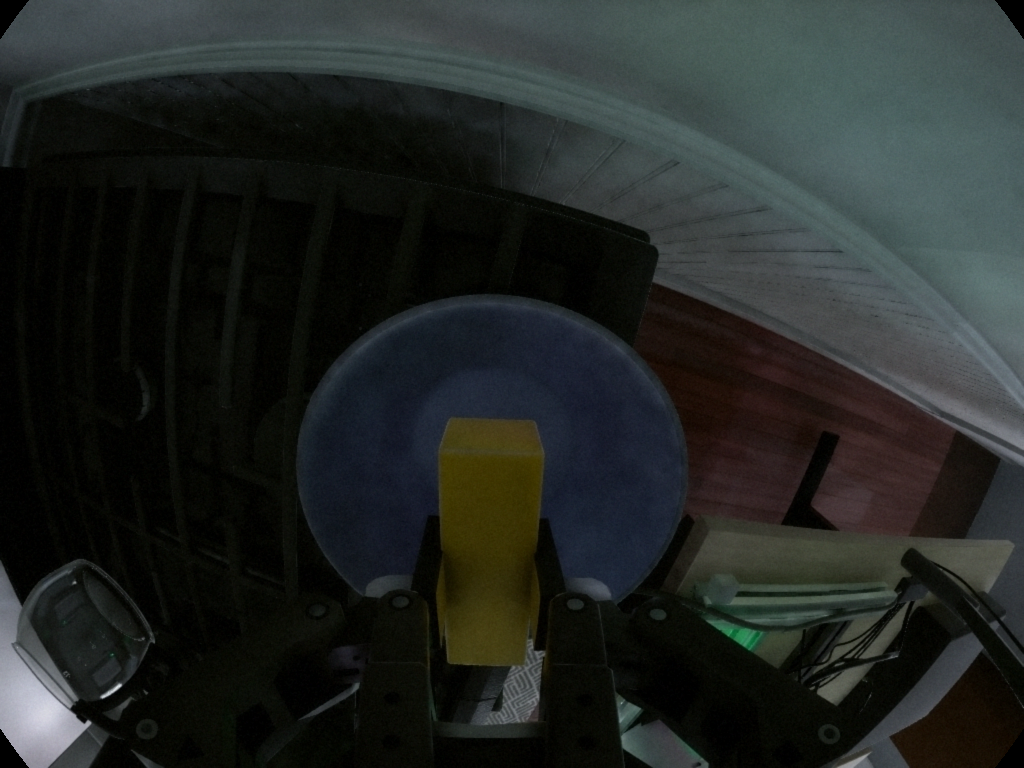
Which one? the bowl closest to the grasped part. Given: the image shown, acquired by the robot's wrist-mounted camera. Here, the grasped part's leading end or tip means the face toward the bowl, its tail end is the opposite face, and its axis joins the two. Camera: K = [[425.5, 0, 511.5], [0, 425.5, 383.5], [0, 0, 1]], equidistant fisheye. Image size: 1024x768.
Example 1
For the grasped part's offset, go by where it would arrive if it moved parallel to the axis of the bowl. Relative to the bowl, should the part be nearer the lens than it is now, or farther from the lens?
Farther
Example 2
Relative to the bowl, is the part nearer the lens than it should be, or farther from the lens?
Nearer
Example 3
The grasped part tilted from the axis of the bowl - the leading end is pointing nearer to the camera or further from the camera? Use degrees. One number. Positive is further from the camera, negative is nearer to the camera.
1
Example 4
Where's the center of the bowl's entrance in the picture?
(489, 507)
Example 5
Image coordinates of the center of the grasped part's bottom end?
(489, 531)
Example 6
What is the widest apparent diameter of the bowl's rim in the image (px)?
380
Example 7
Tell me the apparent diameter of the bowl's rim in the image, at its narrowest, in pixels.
335
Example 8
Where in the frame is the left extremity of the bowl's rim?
(302, 492)
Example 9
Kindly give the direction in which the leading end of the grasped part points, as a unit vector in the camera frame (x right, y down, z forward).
[-0.03, -0.23, 0.97]
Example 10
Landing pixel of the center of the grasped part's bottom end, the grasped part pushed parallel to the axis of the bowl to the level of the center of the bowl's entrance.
(490, 489)
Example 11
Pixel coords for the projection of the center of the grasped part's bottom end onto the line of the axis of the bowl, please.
(488, 550)
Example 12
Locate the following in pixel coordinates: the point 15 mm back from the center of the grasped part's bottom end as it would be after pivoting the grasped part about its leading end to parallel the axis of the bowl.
(488, 557)
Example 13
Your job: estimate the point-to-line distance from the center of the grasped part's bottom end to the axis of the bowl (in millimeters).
8.6
